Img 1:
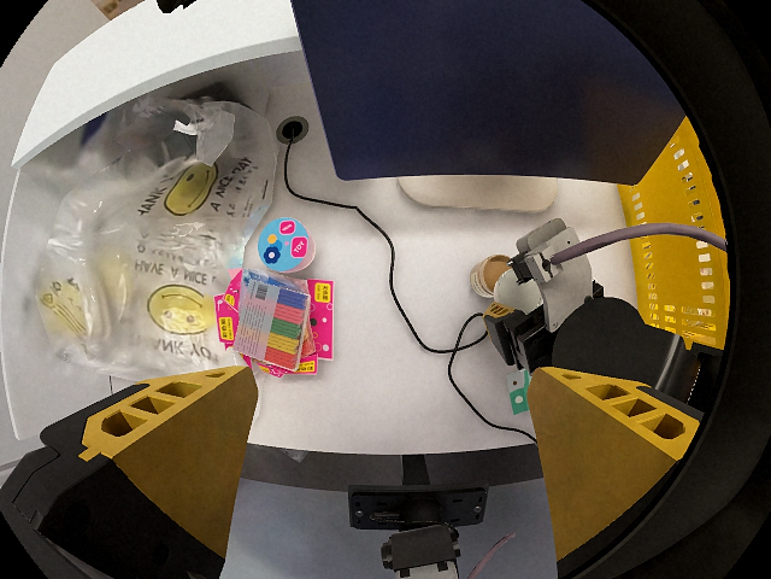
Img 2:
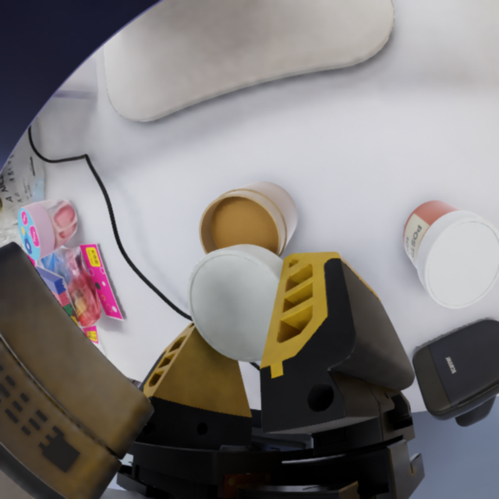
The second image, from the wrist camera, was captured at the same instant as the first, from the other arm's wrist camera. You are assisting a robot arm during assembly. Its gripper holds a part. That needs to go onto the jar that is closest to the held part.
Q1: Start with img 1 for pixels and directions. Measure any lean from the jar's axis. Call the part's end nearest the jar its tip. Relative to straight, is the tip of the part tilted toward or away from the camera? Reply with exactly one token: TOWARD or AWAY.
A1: AWAY
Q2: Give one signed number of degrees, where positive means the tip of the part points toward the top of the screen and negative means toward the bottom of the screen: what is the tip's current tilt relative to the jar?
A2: -14
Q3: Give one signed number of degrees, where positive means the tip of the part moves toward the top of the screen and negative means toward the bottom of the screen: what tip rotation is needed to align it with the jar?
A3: 14
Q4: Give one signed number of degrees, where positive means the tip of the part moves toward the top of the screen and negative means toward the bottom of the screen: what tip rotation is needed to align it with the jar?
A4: 14
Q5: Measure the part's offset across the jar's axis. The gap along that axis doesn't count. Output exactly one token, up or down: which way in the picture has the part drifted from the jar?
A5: down
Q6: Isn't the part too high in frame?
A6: No
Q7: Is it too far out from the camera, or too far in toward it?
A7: Too far out from the camera, 5 mm.
